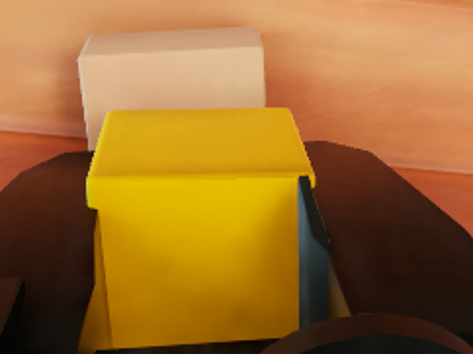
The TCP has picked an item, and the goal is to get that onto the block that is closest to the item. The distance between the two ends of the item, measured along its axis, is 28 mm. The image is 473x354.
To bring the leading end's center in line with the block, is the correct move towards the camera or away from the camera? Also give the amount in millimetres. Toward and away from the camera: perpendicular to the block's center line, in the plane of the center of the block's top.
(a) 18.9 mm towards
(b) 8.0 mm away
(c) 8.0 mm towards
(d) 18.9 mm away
c

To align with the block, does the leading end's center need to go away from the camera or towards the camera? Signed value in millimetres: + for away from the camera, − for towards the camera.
-8.0

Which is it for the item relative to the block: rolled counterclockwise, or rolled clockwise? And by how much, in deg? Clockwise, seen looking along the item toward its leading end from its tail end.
clockwise, 2.8 degrees

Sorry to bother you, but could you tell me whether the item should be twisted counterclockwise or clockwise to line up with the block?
Counterclockwise

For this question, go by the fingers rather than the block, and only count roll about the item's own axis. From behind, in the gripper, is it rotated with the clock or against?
with

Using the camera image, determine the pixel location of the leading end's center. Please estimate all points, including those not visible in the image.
[200, 191]

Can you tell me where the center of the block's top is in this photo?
[177, 138]

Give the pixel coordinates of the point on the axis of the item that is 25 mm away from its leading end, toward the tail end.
[203, 266]

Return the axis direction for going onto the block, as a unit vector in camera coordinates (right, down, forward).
[-0.06, -0.38, 0.92]

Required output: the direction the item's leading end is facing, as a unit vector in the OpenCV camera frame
[-0.07, -0.36, 0.93]

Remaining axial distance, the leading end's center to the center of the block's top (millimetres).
2.0 mm

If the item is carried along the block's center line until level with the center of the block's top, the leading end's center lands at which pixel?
[200, 186]

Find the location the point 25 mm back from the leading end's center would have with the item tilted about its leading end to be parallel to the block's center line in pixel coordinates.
[199, 270]
